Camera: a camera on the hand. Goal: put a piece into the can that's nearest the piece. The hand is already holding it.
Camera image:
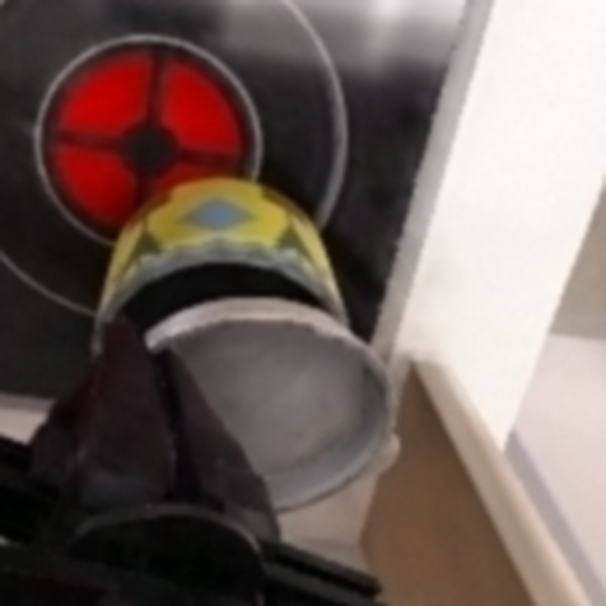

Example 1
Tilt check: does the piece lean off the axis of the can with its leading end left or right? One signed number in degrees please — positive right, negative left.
-1
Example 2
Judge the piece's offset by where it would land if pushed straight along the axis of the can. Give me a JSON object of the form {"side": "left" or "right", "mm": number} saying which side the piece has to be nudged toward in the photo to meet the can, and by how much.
{"side": "left", "mm": 4.6}
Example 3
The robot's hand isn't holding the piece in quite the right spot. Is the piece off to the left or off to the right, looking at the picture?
It's off to the right.
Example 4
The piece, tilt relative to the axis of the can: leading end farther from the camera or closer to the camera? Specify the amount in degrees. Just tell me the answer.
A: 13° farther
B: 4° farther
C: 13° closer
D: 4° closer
C
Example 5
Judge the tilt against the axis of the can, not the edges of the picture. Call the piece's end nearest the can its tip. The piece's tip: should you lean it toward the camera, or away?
away
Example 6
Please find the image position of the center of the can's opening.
[223, 377]
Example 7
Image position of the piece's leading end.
[244, 395]
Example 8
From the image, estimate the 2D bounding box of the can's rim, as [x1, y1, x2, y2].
[95, 262, 348, 478]
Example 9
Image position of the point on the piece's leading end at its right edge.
[372, 385]
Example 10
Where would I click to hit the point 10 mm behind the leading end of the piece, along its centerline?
[247, 429]
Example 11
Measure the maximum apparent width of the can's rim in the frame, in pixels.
254 px
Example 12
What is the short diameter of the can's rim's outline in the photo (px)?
214 px
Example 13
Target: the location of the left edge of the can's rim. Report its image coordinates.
[96, 385]
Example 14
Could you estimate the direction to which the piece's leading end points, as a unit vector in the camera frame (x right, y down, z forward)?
[-0.05, -0.59, 0.80]
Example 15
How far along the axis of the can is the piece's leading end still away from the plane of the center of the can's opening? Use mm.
6.6 mm
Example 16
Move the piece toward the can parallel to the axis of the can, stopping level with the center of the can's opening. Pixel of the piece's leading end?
[243, 378]
